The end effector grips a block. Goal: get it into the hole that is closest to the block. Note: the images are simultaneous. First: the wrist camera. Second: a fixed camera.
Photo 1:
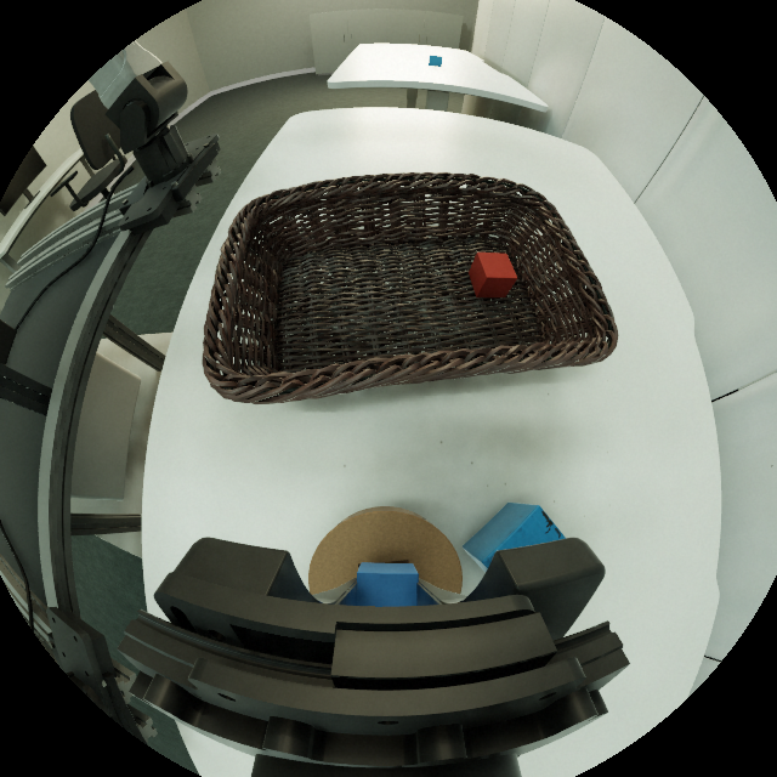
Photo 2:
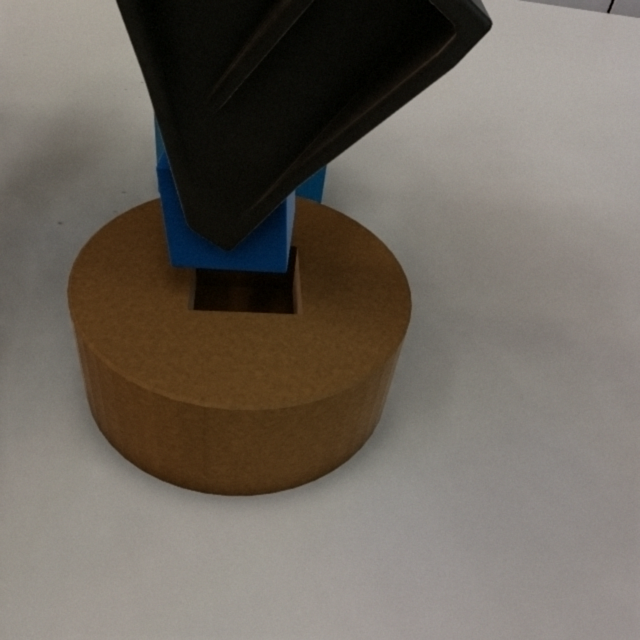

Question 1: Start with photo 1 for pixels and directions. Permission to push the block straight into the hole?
No. Swing the block's back end 5 degrees away from the camera, pivoting on its leading end. Turn it 7 degrees counterclockwise, as seen from its back end. Shift the block 0.6 mm left and 3.2 mm away from the camera. Then slide it straight in.
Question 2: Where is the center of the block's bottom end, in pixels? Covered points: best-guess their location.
(386, 586)
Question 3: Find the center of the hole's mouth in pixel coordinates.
(385, 584)
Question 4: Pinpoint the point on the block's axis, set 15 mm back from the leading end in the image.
(386, 593)
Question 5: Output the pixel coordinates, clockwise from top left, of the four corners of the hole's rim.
(357, 563), (408, 559), (412, 603), (363, 607)
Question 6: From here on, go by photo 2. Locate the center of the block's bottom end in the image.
(236, 237)
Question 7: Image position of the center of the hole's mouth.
(246, 275)
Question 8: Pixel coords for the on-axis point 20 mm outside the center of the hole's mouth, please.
(249, 216)
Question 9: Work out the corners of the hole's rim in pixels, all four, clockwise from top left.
(195, 241), (297, 246), (302, 314), (187, 310)
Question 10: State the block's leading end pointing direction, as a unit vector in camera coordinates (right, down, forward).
[-0.04, 0.73, 0.68]
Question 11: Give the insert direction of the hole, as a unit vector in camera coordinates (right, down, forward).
[-0.12, 0.73, 0.68]
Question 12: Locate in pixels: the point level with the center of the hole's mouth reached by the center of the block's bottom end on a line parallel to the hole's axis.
(235, 273)
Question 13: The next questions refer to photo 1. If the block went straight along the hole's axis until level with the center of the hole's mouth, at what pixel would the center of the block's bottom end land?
(386, 580)
